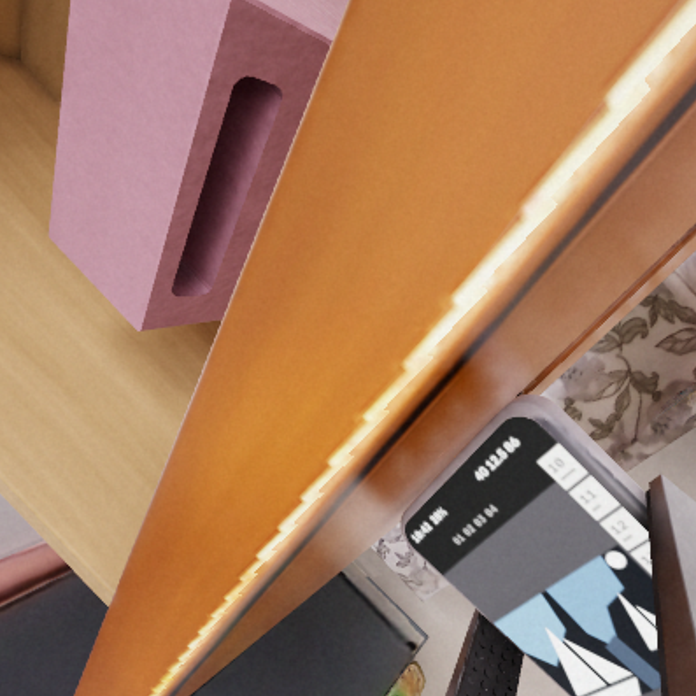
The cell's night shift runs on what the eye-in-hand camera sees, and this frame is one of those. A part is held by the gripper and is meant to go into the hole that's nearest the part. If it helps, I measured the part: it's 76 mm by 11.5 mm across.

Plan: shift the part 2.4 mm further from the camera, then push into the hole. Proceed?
No. Swing the part's back end 4° to the left, pivoting on its leading end. Then make that move, and guide it straight in.
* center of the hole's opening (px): (221, 204)
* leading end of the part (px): (451, 460)
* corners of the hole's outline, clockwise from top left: (237, 71), (286, 89), (209, 294), (168, 298)
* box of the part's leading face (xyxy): [394, 389, 520, 520]
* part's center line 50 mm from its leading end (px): (565, 570)
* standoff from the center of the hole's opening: 103.7 mm
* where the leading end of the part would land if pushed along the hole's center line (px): (215, 200)
